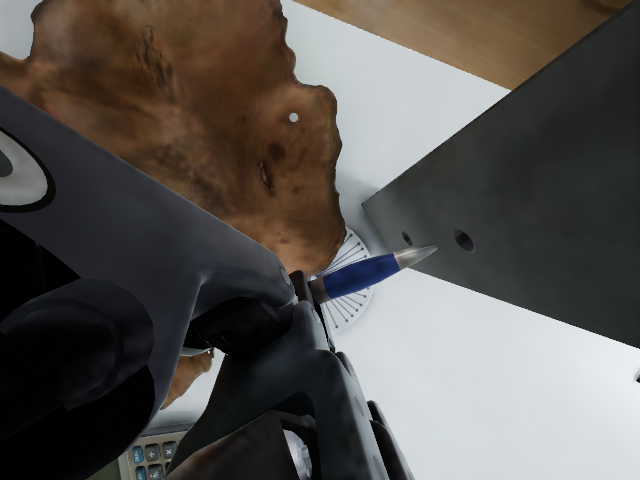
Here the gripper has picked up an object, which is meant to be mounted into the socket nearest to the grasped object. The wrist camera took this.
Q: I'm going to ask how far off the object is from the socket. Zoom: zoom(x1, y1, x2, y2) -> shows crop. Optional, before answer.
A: zoom(340, 180, 490, 330)
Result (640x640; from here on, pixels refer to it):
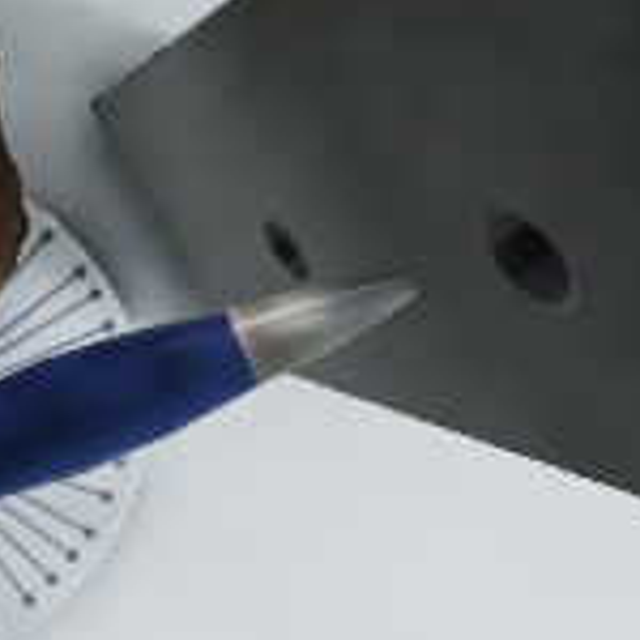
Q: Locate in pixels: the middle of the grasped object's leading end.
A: (409, 283)
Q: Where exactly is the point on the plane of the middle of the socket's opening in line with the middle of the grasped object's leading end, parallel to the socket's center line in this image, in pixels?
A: (502, 230)
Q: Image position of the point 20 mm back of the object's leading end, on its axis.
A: (190, 366)
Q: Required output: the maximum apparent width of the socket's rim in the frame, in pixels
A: 117
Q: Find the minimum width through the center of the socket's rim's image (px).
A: 54
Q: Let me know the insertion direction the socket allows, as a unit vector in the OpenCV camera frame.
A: [0.87, -0.50, 0.00]
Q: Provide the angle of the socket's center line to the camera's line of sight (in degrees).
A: 63
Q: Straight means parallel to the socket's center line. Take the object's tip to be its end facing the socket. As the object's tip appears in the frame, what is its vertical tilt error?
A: Tip tilted down
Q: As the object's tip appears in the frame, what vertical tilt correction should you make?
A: Tip tilted up
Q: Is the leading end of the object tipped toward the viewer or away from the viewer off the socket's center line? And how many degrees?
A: 15° toward
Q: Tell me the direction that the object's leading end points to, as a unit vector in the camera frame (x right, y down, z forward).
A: [0.87, -0.40, -0.29]
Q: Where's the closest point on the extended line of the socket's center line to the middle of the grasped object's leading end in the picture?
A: (432, 313)
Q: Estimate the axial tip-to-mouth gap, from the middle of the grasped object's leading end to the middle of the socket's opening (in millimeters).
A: 9.3
